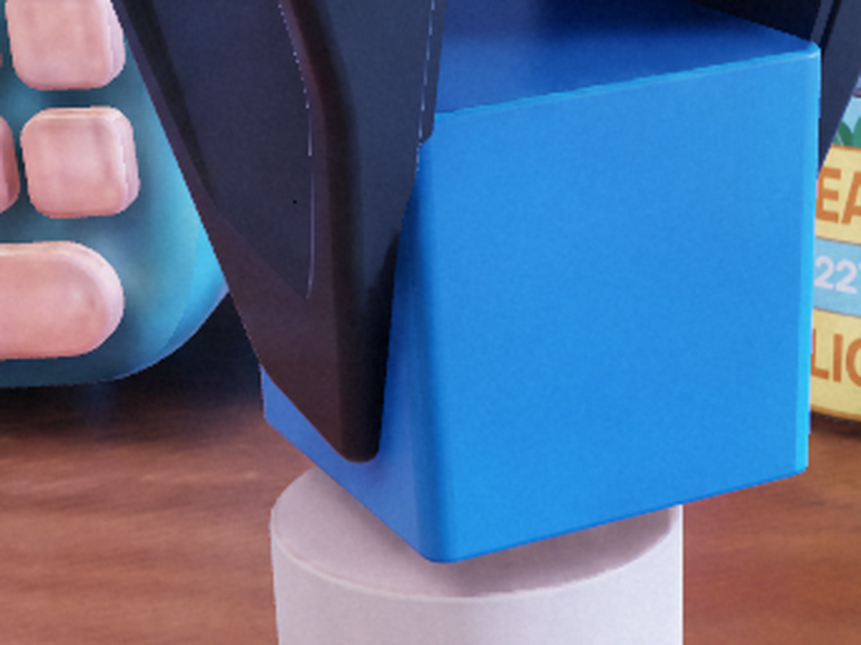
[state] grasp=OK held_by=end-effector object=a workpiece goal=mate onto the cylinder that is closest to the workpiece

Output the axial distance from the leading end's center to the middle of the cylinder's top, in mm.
3.0

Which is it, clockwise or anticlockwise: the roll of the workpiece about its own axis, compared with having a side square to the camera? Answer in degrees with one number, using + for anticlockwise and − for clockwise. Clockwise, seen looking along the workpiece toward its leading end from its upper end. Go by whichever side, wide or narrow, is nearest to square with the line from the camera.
+27.4

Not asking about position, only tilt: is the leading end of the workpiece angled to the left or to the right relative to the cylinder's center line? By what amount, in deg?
0.1° right

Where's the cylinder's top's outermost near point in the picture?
(475, 596)

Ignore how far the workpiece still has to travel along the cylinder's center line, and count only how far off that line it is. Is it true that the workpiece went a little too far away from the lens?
Yes

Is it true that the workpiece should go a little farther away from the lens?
No

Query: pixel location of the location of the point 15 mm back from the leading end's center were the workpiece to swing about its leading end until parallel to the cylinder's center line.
(522, 239)

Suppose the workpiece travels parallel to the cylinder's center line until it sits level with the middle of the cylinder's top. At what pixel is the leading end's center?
(528, 483)

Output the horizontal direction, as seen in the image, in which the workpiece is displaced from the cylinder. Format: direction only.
right

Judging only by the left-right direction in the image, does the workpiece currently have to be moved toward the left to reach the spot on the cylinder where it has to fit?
Yes

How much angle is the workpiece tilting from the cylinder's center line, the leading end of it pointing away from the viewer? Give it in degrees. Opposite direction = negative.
+0.8

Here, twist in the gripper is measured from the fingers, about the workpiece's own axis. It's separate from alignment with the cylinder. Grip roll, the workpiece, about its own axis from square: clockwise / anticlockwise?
Clockwise

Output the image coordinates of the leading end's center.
(527, 444)

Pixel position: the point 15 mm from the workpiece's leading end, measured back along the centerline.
(521, 240)

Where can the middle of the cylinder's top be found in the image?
(474, 504)
